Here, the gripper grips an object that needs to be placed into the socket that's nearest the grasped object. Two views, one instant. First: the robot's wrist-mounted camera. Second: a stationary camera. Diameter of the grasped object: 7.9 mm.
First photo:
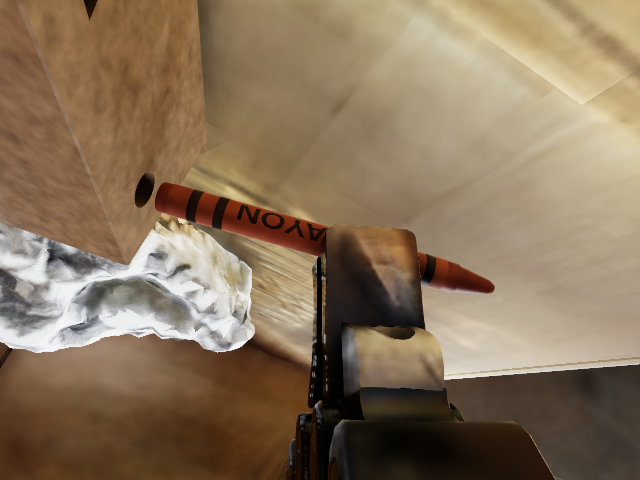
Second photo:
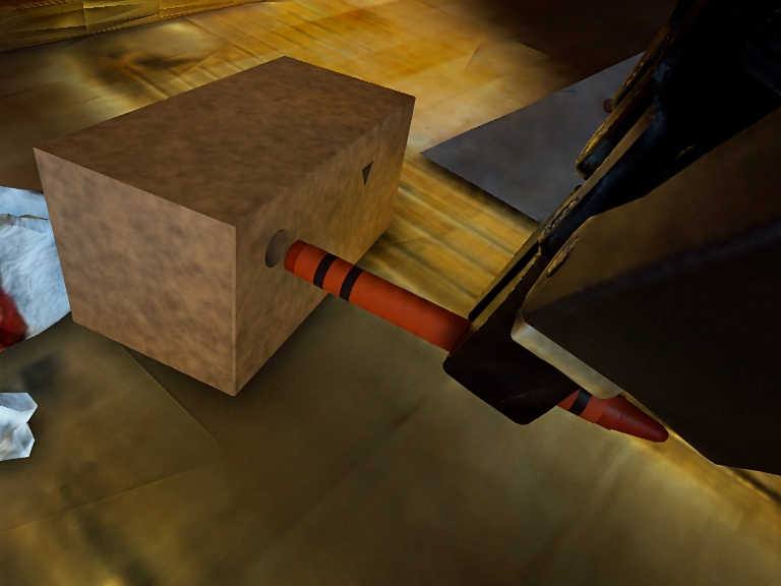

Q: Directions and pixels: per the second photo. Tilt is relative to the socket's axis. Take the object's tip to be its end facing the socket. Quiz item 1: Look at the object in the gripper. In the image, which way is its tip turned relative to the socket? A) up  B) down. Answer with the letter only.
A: A
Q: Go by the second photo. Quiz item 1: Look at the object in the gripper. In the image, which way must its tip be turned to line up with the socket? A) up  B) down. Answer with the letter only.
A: B
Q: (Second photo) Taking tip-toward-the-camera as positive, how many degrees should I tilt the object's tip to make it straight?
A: -2 degrees
